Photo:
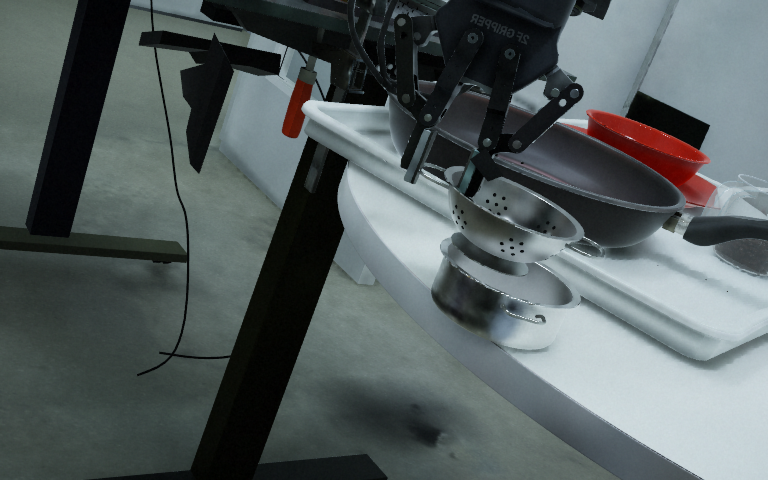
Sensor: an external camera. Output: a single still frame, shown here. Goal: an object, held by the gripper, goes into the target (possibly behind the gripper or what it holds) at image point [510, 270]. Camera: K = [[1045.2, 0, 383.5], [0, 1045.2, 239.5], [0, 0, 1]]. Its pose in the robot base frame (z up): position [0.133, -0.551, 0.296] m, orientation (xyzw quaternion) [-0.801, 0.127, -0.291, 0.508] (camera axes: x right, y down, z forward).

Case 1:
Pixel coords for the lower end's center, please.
(489, 254)
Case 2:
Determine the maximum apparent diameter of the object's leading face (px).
85 px
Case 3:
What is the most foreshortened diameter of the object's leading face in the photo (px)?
25 px
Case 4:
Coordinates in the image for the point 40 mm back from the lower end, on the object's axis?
(514, 202)
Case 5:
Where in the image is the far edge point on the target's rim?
(517, 252)
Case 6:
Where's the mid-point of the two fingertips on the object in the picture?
(432, 191)
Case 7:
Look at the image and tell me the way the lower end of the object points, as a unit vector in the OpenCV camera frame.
[-0.38, 0.86, 0.33]
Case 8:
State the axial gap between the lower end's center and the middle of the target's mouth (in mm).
4.8 mm
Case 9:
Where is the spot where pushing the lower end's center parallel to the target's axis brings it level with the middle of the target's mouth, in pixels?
(486, 260)
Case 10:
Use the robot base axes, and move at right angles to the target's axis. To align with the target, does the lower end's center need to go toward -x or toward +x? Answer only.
+x
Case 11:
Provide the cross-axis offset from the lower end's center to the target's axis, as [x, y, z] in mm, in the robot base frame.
[12.3, -12.0, 0.0]
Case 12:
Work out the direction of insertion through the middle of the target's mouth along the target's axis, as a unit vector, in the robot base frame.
[0.00, 0.00, -1.00]
